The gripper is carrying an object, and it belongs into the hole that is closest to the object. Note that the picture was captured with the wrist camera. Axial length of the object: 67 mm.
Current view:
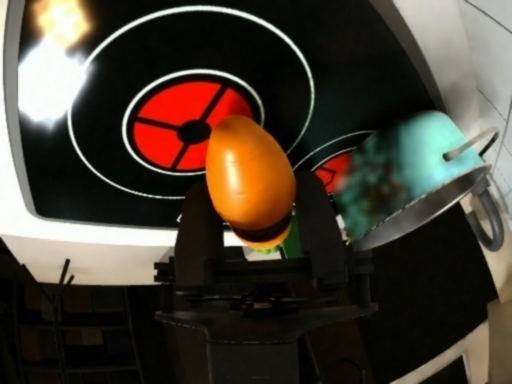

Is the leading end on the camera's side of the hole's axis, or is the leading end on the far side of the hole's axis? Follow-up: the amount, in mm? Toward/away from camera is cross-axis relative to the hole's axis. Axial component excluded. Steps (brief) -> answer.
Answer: Leading end at (260, 207), hole at (259, 211)
Gap along the axis ≈ 9.9 mm
Pushed straight in, it lands at (263, 214)
Its miss has a component of 3.7 px towards the camera
Scale that way ≈ 1.61 px/mm
Offset = 3.7 / 1.61 = 2.3 mm
Answer: 2.3 mm to the camera's side

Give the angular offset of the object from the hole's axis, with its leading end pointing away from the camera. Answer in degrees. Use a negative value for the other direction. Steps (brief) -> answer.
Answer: If it were straight, the object would be seen about 25° from end-on
It's seen about 22° from end-on
Its rear end leans 25 - 22 = 3° towards the camera, so its leading end points away from the camera
Answer: 3

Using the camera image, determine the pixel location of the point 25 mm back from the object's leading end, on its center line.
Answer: (253, 186)

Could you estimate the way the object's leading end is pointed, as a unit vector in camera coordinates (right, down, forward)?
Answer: [0.14, 0.42, 0.90]

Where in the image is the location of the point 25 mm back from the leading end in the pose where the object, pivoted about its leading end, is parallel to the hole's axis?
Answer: (252, 184)
